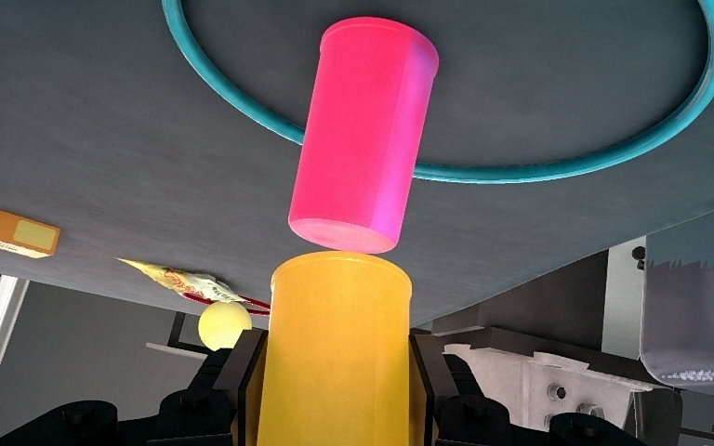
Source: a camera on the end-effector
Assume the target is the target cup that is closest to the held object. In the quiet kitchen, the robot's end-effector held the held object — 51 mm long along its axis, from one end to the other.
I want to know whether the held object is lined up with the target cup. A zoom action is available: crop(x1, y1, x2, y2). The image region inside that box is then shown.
crop(210, 106, 550, 446)
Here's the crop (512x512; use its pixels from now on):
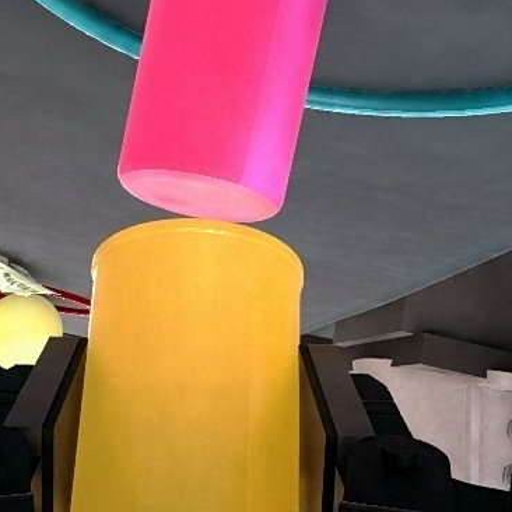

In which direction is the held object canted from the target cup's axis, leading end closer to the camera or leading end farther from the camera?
farther

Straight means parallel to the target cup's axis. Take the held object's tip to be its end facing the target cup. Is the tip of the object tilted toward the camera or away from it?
away

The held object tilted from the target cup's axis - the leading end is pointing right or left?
left

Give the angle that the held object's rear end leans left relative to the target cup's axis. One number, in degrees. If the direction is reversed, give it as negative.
-7

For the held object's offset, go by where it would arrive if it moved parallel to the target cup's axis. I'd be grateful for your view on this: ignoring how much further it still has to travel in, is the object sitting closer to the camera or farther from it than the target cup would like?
farther

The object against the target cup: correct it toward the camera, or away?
toward the camera

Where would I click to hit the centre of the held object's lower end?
(197, 271)

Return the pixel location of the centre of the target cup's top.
(197, 200)

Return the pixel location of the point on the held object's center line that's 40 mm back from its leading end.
(184, 504)

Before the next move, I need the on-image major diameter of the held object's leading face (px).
210 px

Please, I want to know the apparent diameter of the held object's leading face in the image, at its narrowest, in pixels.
97 px

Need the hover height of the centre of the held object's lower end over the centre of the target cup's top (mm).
9.7 mm

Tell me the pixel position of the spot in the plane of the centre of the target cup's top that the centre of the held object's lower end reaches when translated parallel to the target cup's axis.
(208, 219)

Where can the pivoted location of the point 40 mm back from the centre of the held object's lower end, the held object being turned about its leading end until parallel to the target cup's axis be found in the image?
(150, 507)
